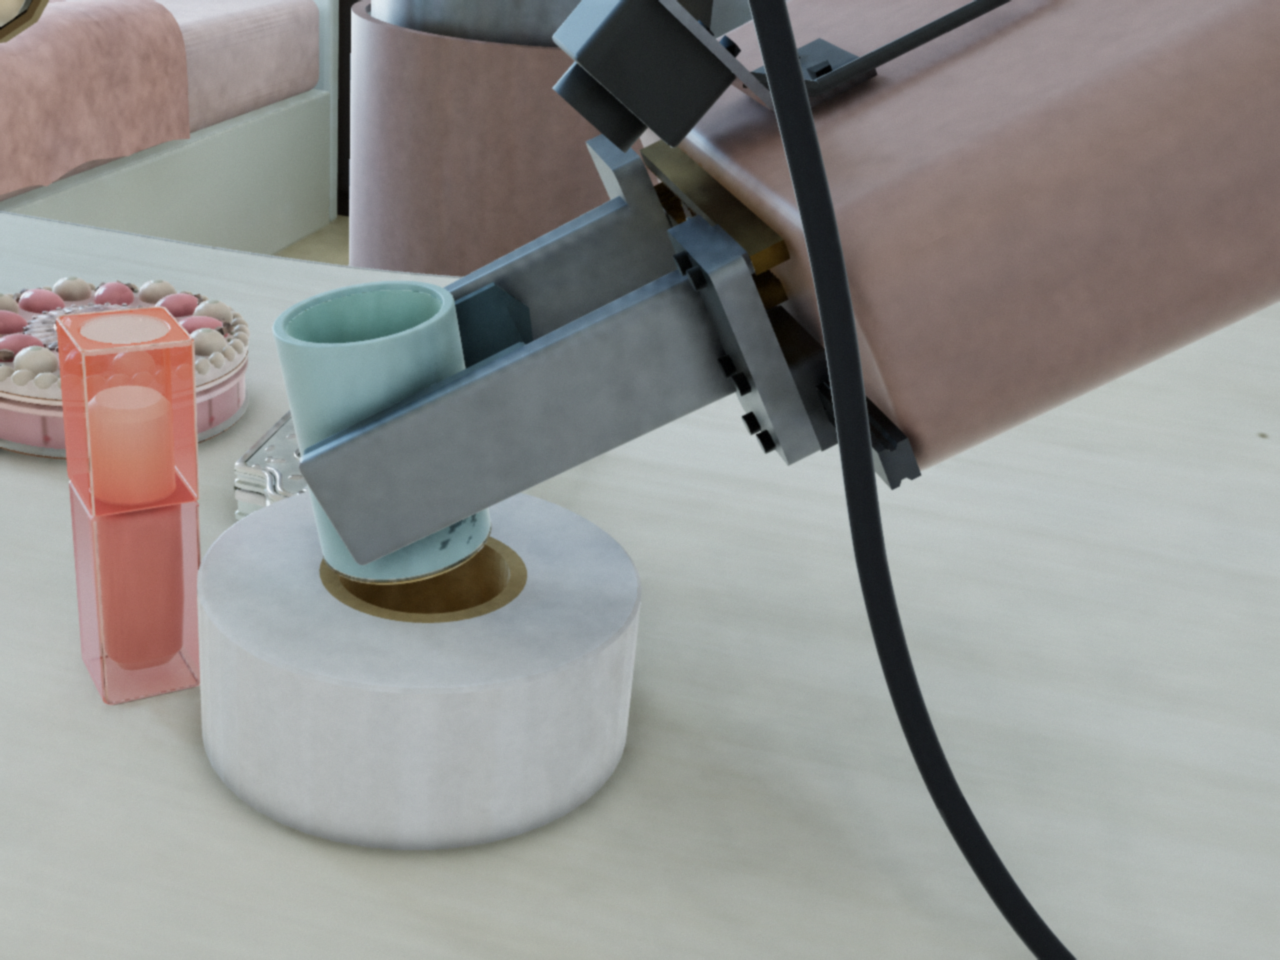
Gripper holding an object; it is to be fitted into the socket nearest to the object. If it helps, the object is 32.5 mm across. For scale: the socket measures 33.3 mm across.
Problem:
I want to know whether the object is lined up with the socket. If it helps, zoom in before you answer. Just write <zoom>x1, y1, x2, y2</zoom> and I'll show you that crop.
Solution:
<zoom>240, 150, 710, 620</zoom>
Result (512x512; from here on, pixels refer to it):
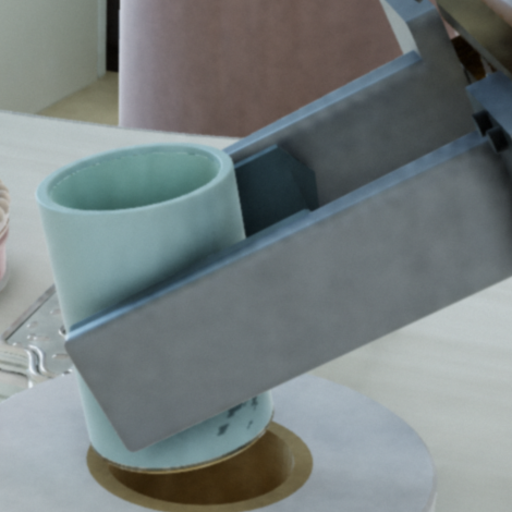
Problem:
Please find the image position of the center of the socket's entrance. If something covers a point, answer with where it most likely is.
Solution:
(200, 457)
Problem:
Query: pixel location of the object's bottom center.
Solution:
(183, 428)
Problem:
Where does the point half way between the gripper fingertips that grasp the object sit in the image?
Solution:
(93, 339)
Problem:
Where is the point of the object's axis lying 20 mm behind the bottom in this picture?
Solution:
(164, 327)
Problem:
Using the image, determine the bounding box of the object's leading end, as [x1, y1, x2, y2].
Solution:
[91, 384, 275, 477]
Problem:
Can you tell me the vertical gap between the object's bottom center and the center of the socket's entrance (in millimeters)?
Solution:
6
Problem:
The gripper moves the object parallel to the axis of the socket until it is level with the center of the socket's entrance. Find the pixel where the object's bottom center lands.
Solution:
(182, 457)
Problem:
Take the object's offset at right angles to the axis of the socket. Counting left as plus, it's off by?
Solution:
3 mm
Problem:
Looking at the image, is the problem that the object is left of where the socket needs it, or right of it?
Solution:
It's left of it.
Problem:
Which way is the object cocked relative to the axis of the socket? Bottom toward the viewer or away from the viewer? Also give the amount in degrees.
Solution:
1.1° away
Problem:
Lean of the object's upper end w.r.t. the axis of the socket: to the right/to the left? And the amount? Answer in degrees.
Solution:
11.2° left
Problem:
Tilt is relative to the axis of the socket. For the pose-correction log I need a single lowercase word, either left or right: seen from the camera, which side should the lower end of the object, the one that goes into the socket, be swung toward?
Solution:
left
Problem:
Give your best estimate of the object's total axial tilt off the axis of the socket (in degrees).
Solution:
11.2
